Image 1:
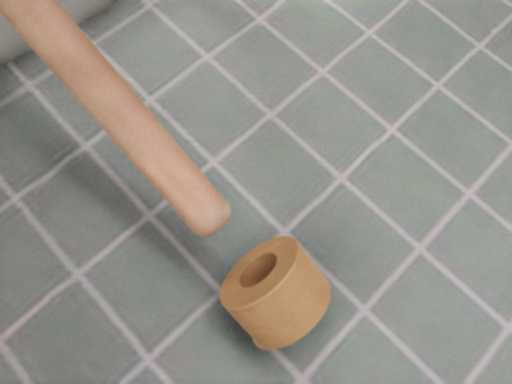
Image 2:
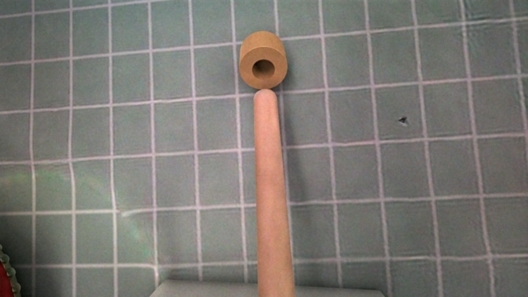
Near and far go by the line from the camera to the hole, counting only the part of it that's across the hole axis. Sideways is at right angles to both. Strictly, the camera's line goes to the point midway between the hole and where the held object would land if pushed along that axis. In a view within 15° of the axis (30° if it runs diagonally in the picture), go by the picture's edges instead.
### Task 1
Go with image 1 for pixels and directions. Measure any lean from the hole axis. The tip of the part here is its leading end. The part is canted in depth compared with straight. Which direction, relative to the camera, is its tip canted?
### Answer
Toward the camera

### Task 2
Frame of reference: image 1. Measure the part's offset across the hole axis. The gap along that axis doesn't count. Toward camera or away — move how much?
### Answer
5.7 mm toward the camera.

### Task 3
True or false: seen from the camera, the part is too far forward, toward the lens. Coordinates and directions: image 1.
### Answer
False

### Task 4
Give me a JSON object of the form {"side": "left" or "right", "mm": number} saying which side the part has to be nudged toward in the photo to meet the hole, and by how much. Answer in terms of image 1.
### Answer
{"side": "right", "mm": 0.7}
